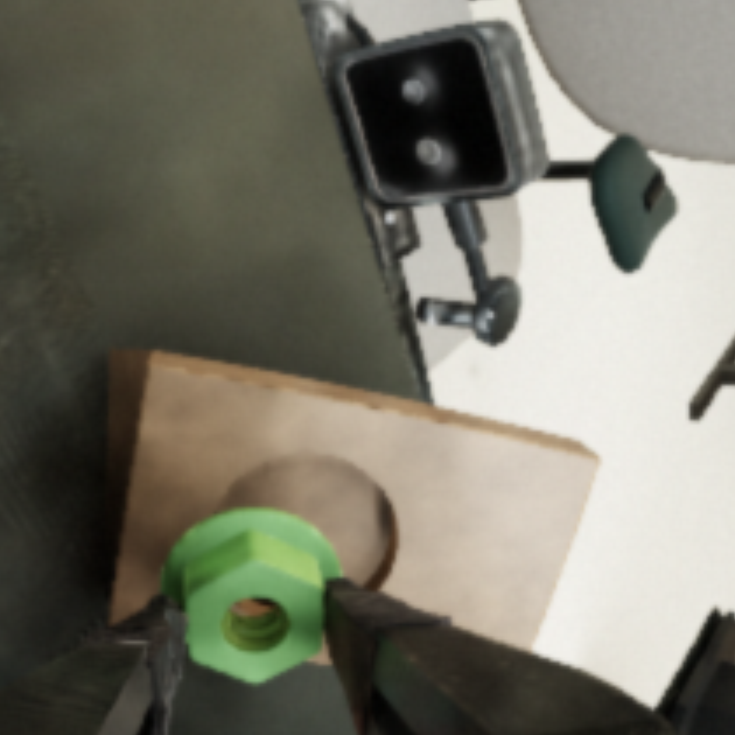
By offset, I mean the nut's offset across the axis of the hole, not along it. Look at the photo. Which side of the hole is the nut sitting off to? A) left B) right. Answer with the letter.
A
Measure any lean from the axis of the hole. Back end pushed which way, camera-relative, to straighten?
Toward the camera.
